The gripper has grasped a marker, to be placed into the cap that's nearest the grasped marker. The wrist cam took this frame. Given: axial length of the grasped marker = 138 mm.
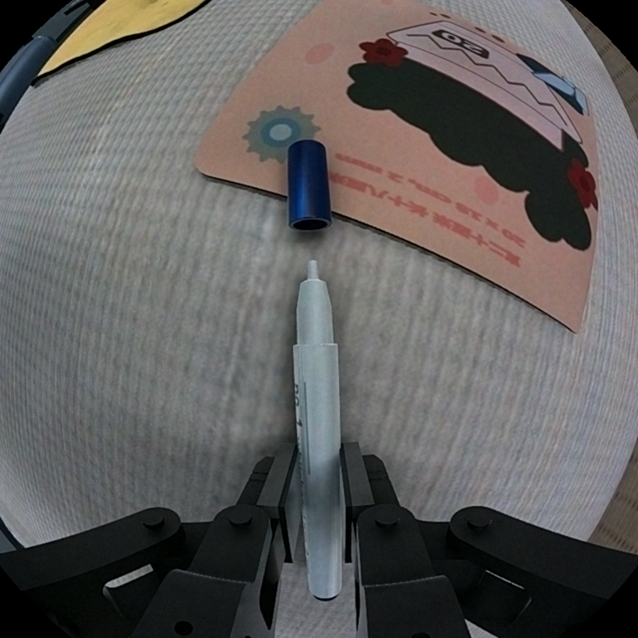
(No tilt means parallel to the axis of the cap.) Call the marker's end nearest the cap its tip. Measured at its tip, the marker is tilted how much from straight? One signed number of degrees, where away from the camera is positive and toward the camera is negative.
+5°
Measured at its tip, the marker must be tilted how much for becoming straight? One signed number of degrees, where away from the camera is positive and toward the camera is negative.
-5°
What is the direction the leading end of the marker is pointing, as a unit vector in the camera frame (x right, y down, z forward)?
[-0.04, -1.00, 0.07]
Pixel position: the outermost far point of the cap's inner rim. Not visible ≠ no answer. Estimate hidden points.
(310, 230)
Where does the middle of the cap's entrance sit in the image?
(310, 225)
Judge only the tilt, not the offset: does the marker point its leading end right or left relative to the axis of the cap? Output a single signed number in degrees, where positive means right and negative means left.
1
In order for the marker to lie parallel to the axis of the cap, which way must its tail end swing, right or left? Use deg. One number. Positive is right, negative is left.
1
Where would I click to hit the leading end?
(312, 261)
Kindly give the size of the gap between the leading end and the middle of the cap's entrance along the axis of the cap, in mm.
13.1 mm
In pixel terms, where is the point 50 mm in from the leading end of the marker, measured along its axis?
(318, 418)
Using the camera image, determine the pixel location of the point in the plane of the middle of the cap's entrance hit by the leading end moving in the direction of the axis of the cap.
(310, 222)
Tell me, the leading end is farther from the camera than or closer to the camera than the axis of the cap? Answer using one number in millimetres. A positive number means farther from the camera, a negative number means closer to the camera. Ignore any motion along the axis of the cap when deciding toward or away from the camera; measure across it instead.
-2.3
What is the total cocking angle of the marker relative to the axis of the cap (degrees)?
5°
